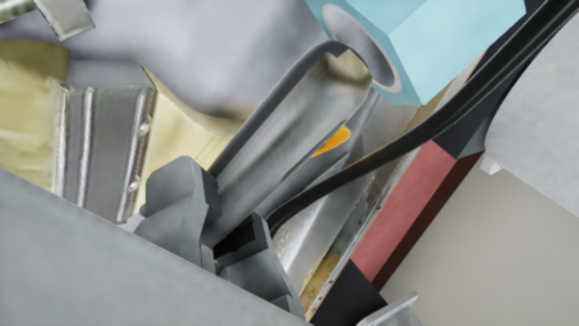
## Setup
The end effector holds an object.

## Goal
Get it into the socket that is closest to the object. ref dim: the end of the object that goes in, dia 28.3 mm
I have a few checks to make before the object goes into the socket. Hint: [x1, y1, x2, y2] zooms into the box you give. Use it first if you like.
[200, 0, 460, 260]
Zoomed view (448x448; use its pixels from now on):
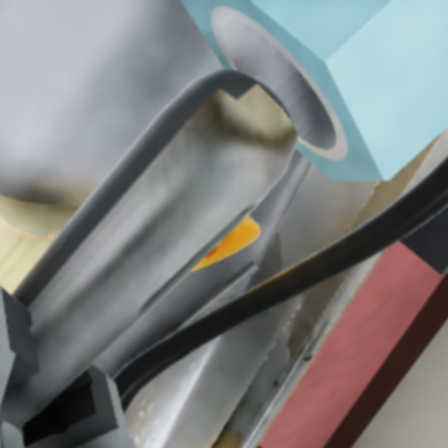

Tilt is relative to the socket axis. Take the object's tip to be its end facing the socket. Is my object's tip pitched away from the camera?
Yes.

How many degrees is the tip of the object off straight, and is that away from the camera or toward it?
4.1°, away from the camera

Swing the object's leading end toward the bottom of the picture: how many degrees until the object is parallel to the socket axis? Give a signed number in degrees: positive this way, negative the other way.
4.5

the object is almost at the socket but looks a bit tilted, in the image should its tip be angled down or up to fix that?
its tip should be angled down.

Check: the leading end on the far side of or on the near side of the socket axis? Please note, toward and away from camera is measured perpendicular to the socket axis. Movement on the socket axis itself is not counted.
Far side

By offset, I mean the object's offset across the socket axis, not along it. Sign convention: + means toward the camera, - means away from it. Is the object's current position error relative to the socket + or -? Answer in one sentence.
The error is -.
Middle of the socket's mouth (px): [277, 87]
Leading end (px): [268, 94]
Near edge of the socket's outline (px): [297, 68]
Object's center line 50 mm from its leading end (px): [108, 267]
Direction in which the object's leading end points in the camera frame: [0.68, -0.73, 0.02]
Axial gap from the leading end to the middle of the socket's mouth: 1 mm
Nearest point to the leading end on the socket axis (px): [272, 91]
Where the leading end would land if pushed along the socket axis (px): [273, 90]
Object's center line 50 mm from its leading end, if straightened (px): [96, 254]
